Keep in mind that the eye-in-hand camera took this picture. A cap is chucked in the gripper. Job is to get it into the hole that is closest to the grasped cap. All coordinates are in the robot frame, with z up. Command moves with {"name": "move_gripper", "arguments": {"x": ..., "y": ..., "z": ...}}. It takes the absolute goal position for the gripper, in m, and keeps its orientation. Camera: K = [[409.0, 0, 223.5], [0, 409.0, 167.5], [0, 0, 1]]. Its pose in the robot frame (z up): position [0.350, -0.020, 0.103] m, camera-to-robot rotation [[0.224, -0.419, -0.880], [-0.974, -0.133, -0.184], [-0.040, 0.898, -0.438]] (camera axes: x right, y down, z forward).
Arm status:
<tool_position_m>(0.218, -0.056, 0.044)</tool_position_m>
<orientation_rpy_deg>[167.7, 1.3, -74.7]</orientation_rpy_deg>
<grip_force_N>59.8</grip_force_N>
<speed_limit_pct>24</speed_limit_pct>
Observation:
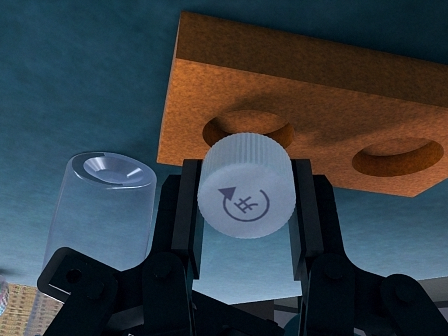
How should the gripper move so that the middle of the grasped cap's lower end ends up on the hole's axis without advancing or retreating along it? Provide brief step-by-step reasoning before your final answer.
Now at (0.218, -0.056, 0.044)
Move by (-0.008, -0.003, 0.000)
x: 0.218 - 0.008 = 0.210
y: -0.056 - 0.003 = -0.059
z: 0.044 + 0.000 = 0.044
Final answer: {"name": "move_gripper", "arguments": {"x": 0.210, "y": -0.059, "z": 0.044}}
